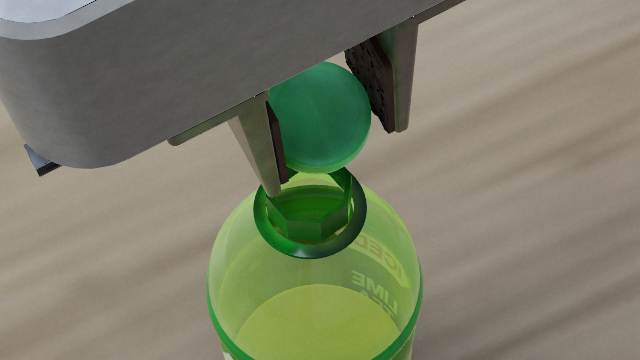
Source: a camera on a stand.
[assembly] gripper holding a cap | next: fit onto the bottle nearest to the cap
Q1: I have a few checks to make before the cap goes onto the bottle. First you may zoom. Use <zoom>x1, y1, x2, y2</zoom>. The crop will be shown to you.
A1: <zoom>230, 60, 450, 280</zoom>
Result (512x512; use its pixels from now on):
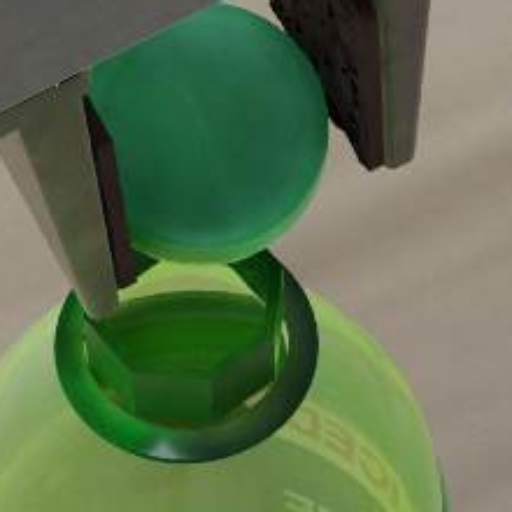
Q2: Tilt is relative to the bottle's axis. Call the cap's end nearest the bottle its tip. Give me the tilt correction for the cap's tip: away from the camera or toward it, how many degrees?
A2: Toward the camera, 19.0°
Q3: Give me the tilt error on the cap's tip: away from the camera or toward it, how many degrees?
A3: Away from the camera, 19.0°
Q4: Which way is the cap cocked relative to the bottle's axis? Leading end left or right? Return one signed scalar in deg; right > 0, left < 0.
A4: -2.3
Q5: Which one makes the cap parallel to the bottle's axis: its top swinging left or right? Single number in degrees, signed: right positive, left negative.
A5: -2.3
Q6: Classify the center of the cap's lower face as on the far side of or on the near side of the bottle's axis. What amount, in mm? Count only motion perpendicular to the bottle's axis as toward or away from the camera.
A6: far side, 12 mm
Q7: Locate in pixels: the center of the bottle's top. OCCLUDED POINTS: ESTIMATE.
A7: (183, 291)
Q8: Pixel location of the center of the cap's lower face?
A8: (199, 146)
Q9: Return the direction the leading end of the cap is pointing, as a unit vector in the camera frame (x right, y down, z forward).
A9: [-0.03, 0.16, 0.99]
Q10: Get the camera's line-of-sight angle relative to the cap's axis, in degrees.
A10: 11.0°
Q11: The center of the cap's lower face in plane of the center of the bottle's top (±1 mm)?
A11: no
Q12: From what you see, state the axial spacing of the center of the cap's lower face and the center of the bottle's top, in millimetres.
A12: 15 mm
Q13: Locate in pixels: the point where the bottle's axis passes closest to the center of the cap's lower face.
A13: (180, 232)
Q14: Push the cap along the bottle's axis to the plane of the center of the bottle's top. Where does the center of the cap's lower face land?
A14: (201, 206)
